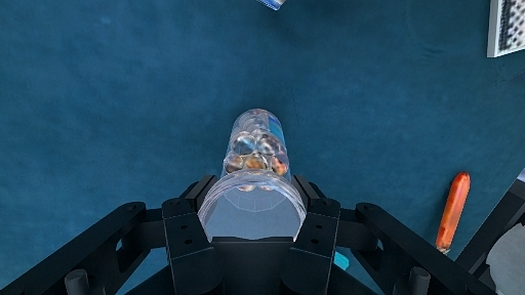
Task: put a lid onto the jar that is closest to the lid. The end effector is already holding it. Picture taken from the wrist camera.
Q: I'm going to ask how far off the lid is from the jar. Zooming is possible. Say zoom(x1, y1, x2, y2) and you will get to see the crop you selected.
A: zoom(190, 125, 360, 295)
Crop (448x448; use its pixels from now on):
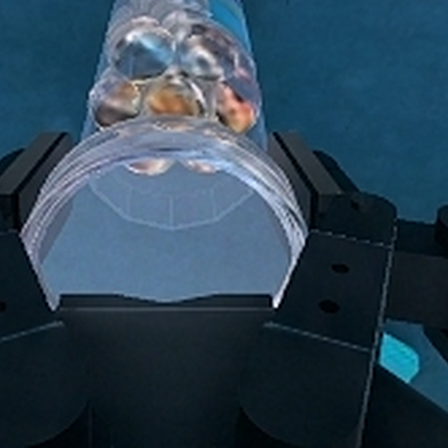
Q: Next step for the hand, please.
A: Tilt the lid's tail end 8.5 deg away from the camera, pivoting on its leading end. Move the lid 2.1 mm right. Then push it straight on.
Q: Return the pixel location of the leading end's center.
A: (167, 241)
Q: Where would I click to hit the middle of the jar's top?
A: (174, 151)
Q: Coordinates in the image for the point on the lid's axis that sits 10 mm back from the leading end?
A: (168, 269)
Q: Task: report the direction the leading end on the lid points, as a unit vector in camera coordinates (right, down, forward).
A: [-0.05, -0.23, 0.97]
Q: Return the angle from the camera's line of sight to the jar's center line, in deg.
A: 30.7
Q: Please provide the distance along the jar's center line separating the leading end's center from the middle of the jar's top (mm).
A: 34.2
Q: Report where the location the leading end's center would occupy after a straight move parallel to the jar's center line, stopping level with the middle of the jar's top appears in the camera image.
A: (166, 154)
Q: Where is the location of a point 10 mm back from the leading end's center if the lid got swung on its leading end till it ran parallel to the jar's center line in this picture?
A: (167, 276)
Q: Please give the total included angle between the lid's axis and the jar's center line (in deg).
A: 8.5
